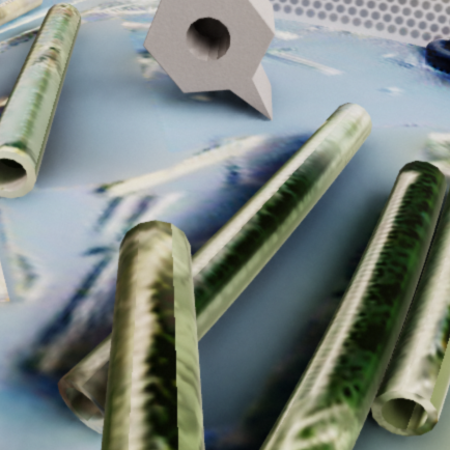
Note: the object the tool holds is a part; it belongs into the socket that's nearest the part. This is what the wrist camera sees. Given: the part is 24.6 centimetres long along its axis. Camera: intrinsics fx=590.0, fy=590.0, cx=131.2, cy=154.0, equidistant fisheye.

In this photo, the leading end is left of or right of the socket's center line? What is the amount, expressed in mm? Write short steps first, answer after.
Leading end at [155, 251], socket at [208, 39]
Gap along the axis ≈ 179.8 mm
Pushed straight in, it lands at [200, 46]
Its miss has a component of 6.3 px left
Scale that way ≈ 1.68 px/mm
Offset = 6.3 / 1.68 = 3.8 mm
=> Left, 3.8 mm
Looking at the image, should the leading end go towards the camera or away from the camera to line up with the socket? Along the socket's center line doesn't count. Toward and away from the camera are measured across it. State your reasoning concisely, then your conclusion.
Leading end at [155, 251], socket at [208, 39]
Gap along the axis ≈ 179.8 mm
Pushed straight in, it lands at [200, 46]
Its miss has a component of 8.7 px away from the camera
Scale that way ≈ 1.54 px/mm
Offset = 8.7 / 1.54 = 5.6 mm
=> Towards
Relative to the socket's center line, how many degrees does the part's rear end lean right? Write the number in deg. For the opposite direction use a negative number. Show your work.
Leading end at [155, 251]
50 mm back along its center line: [154, 356]
If it were straight, that would be at [127, 368]
The difference has a component of 23.5 px right
At about 3.59 px/mm, that's 23.5 / 3.59 = 6.5 mm
Its rear end leans asin(6.5 / 50) = 7° that way, so its leading end points left
=> 7
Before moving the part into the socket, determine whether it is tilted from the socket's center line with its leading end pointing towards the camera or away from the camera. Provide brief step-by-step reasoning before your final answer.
Leading end at [155, 251]
50 mm back along its center line: [154, 356]
If it were straight, that would be at [127, 368]
The difference has a component of 14.6 px towards the camera
At about 2.06 px/mm, that's 14.6 / 2.06 = 7.1 mm
Its rear end leans asin(7.1 / 50) = 8° that way, so its leading end points away from the camera
=> Away
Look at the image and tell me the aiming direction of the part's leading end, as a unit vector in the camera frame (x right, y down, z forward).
[0.03, -0.44, 0.90]
